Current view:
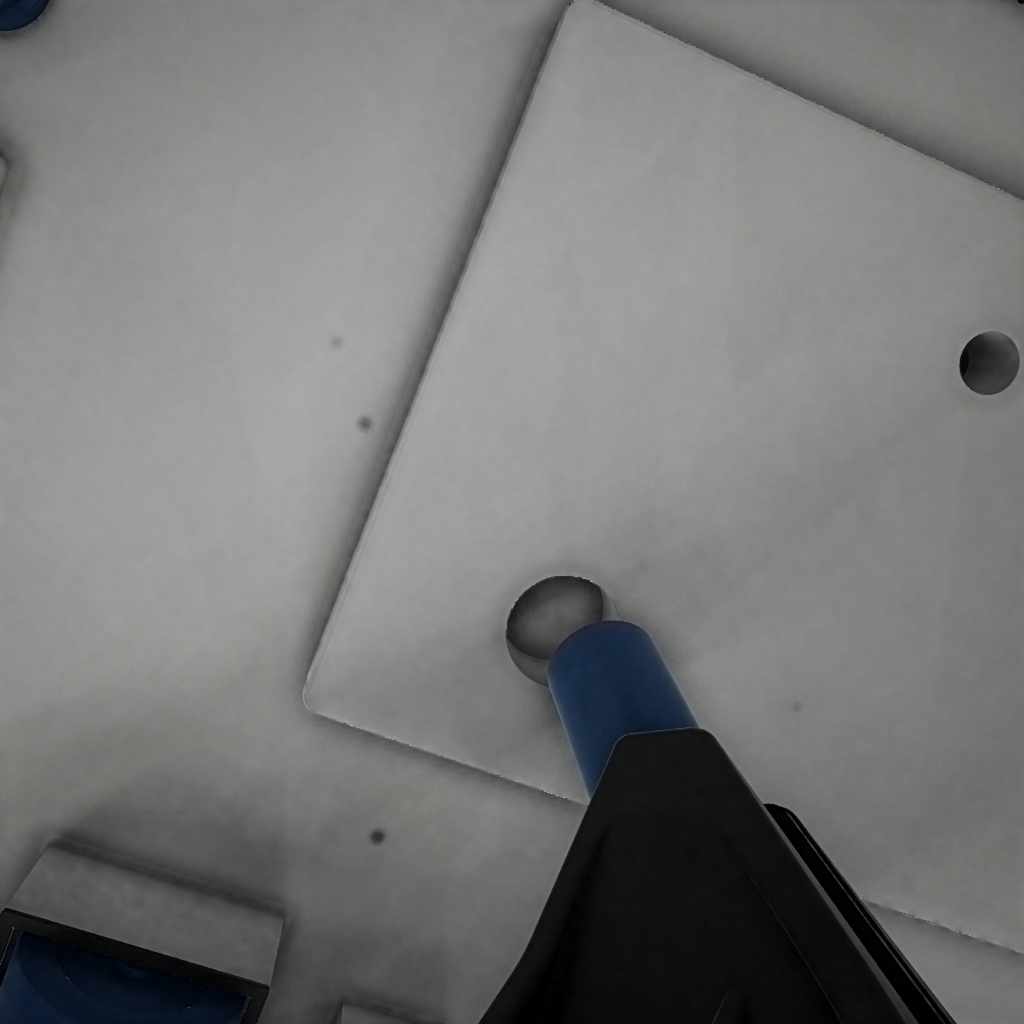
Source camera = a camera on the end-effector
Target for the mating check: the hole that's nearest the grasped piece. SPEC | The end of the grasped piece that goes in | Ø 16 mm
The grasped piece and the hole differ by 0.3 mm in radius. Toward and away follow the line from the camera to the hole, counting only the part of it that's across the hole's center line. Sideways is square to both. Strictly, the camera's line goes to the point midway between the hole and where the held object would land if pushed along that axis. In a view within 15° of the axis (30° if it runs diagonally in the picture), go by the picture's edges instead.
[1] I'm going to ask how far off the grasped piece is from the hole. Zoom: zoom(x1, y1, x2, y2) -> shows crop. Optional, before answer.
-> zoom(410, 470, 730, 790)
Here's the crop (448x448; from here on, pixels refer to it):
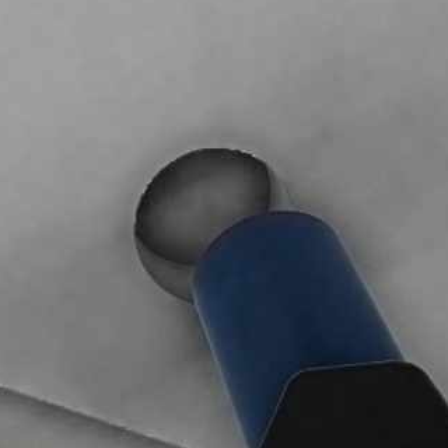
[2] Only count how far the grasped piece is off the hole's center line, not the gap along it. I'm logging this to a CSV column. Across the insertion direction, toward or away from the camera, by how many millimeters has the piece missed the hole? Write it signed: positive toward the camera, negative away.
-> -5
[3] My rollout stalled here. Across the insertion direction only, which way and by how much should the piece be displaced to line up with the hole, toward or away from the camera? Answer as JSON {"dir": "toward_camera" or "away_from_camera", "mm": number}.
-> {"dir": "toward_camera", "mm": 5}
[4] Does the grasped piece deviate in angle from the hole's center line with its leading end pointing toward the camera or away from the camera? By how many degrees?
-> Toward, 20.0 deg
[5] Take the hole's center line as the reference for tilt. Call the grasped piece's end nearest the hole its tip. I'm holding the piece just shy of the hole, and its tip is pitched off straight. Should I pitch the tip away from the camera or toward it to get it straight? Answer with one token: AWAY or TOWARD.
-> AWAY
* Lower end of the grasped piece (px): (268, 274)
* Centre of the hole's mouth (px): (215, 227)
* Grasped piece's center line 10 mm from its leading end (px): (297, 338)
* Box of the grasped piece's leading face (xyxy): [191, 207, 345, 337]
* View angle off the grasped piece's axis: 40.7 deg
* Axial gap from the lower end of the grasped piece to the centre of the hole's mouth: 7 mm
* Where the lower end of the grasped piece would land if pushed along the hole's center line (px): (256, 253)
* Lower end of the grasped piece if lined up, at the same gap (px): (226, 247)
